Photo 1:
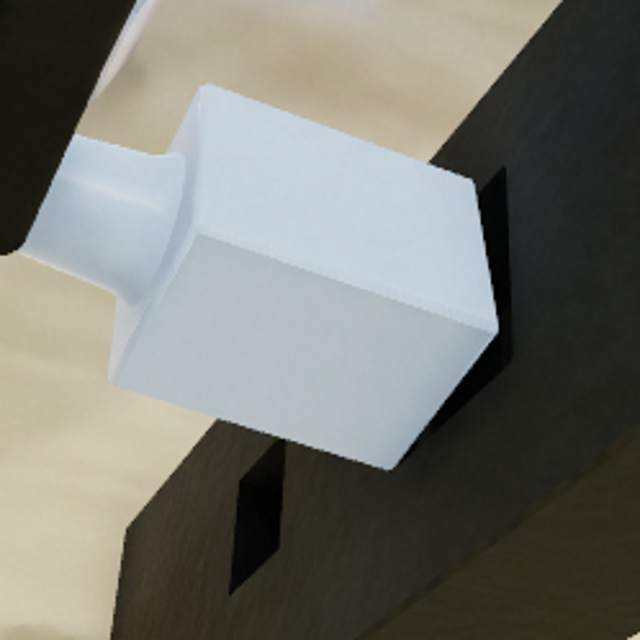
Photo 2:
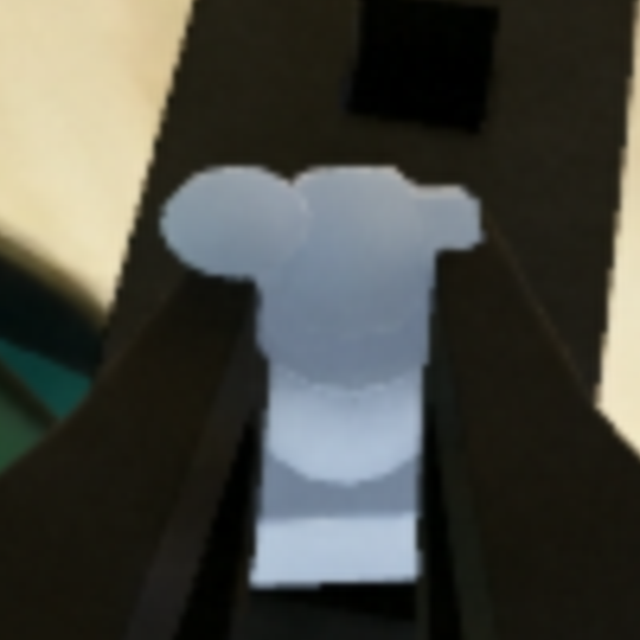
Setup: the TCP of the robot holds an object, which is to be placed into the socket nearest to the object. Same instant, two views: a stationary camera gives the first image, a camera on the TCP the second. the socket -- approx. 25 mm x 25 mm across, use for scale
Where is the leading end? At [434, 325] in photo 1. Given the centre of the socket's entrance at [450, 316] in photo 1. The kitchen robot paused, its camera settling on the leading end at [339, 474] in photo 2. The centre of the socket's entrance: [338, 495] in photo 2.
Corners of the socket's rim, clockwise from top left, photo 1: [506, 162], [513, 360], [396, 466], [400, 280]
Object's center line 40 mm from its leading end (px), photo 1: [91, 209]
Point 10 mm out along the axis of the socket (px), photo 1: [368, 290]
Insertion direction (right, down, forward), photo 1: [0.92, 0.29, 0.25]
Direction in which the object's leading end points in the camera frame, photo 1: [0.92, 0.32, 0.24]
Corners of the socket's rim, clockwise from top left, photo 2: [247, 368], [472, 405], [436, 625], [199, 584]
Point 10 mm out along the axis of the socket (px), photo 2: [337, 472]
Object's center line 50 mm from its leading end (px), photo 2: [347, 328]
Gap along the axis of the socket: 1 mm
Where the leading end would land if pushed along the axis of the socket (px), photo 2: [340, 476]
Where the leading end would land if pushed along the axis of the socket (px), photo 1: [441, 327]
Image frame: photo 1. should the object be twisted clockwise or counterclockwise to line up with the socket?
clockwise
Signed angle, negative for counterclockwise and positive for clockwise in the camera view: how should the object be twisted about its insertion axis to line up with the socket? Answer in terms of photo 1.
13.0°
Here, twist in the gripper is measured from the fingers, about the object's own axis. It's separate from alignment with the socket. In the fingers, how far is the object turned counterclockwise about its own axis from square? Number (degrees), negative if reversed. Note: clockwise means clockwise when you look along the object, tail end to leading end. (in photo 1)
5.9
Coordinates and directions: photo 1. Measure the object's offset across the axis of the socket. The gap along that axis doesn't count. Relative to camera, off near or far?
Far
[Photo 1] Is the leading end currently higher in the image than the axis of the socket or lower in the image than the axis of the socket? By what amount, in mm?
Lower, 1 mm
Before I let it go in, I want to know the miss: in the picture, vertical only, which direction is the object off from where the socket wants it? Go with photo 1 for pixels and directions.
Down
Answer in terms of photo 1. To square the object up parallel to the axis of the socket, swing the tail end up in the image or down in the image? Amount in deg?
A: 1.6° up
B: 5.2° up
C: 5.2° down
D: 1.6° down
D
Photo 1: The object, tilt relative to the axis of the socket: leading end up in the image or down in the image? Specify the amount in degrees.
Down, 1.6°
